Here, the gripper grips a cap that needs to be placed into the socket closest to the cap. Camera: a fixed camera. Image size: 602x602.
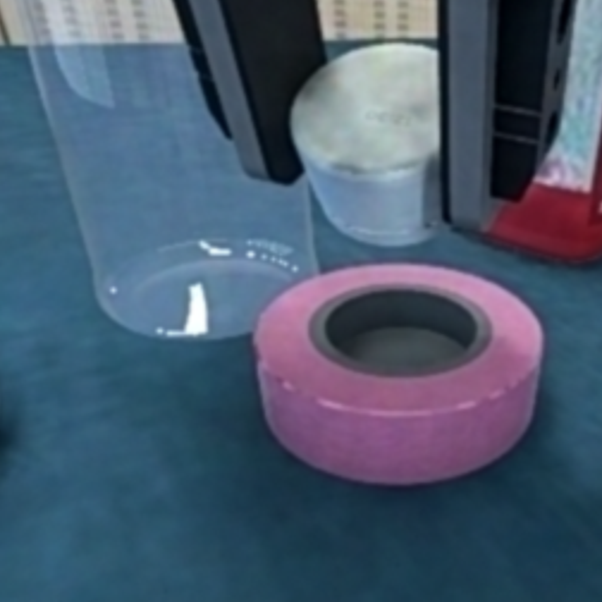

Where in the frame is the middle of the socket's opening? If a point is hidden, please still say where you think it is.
[401, 324]

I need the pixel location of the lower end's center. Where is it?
[401, 180]

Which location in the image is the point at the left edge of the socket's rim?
[324, 324]

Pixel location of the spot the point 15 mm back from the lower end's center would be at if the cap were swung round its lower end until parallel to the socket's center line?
[401, 95]

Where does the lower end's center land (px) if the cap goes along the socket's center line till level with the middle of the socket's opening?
[401, 323]

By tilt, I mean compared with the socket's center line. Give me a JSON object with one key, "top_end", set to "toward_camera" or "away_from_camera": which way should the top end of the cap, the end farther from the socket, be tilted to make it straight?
{"top_end": "away_from_camera"}

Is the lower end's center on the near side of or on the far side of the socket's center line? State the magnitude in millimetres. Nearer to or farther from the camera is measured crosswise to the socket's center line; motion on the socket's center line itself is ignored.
0 mm

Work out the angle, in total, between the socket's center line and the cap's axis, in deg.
29 degrees
